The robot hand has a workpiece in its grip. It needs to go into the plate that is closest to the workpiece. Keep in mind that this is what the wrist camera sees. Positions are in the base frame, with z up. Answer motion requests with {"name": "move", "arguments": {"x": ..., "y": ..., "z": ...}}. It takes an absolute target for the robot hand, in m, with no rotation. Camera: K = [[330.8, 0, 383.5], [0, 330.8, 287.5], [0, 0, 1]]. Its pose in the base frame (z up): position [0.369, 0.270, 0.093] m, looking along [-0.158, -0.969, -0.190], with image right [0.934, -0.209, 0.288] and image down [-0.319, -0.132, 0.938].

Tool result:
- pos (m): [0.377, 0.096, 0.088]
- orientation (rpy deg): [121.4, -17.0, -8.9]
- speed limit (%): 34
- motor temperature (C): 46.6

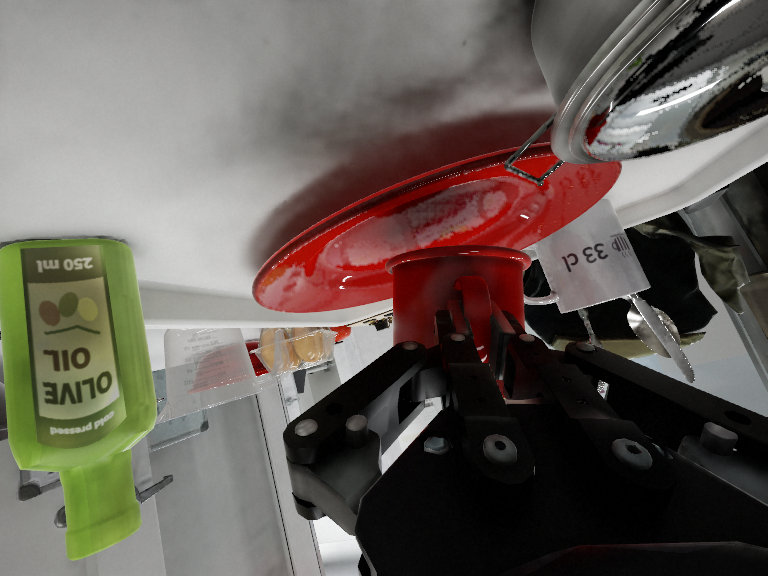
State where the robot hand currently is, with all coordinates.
[0.377, 0.096, 0.088]
